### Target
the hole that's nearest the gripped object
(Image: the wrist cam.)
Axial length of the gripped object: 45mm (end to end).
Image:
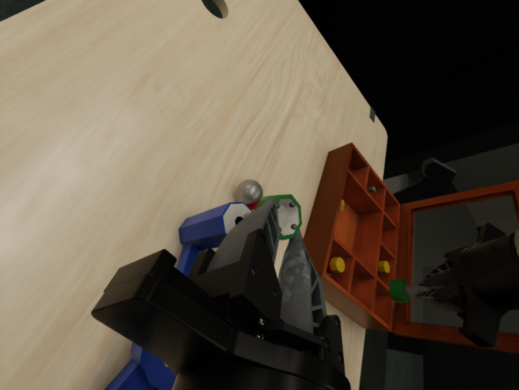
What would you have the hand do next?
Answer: Swing the gripped object's back end 9 degrees toward the top of the picture, pivoting on its leading end. Shift the gripped object 3.1 mm toward the bottom of the picture and 6.0 mm away from the viewer. Then guide it straight in.
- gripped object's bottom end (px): [245, 217]
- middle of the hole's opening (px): [240, 222]
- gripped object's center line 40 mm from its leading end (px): [282, 216]
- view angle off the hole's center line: 38 degrees
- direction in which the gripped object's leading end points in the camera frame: [-0.67, 0.07, 0.74]
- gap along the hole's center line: 16.6 mm
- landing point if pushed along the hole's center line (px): [233, 220]
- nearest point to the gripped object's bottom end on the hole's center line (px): [252, 219]
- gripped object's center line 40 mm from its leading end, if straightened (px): [280, 207]
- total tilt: 9 degrees
